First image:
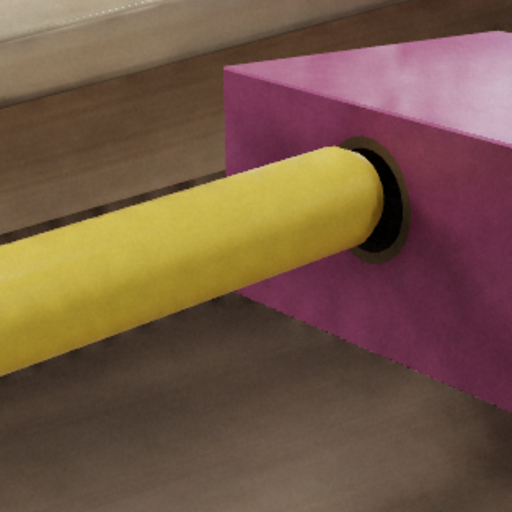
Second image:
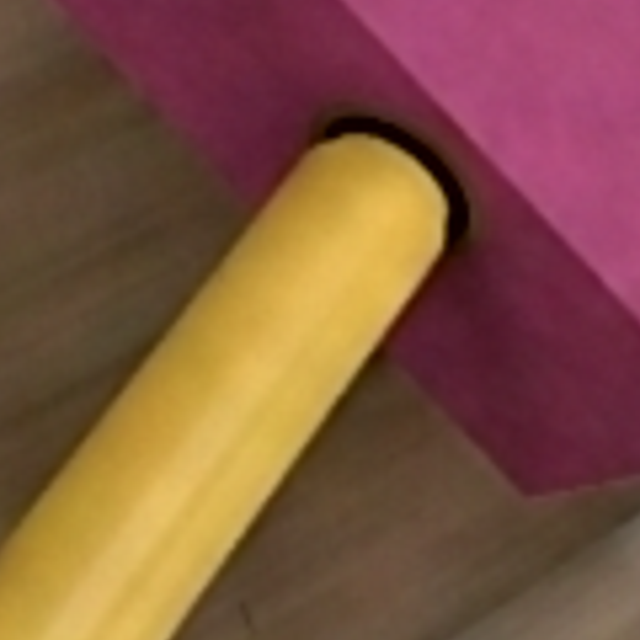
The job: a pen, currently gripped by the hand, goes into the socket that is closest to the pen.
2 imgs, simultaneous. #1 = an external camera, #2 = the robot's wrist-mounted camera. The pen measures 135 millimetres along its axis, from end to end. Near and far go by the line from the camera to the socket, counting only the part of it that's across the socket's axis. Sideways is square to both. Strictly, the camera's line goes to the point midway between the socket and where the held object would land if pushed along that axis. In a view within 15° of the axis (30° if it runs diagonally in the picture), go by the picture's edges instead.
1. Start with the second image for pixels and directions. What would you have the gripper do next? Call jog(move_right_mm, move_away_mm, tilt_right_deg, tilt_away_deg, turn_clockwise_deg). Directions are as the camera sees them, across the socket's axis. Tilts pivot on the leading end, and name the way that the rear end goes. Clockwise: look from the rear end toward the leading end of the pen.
jog(0.4, 1.8, -2, -5, 0)
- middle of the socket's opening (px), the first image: (367, 201)
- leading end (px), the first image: (356, 190)
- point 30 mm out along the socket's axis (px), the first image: (193, 237)
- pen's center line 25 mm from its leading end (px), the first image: (219, 236)
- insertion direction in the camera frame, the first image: [0.74, -0.24, 0.63]
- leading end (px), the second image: (390, 178)
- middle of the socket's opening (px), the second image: (395, 180)
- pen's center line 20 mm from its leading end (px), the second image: (266, 349)
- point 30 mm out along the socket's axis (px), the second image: (206, 426)
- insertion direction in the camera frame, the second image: [0.54, -0.58, 0.60]
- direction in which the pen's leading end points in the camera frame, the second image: [0.55, -0.65, 0.53]
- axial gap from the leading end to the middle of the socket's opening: 1.2 mm
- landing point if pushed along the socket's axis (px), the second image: (398, 169)
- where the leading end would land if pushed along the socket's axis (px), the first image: (363, 189)

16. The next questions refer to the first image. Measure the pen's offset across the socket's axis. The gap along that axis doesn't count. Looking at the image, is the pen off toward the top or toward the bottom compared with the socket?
It's off toward the top of the image.

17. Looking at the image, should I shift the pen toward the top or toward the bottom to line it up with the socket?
Shift it toward the bottom of the image.

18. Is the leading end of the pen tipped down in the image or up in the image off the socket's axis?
up

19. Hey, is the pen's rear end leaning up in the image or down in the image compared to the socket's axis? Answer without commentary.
down
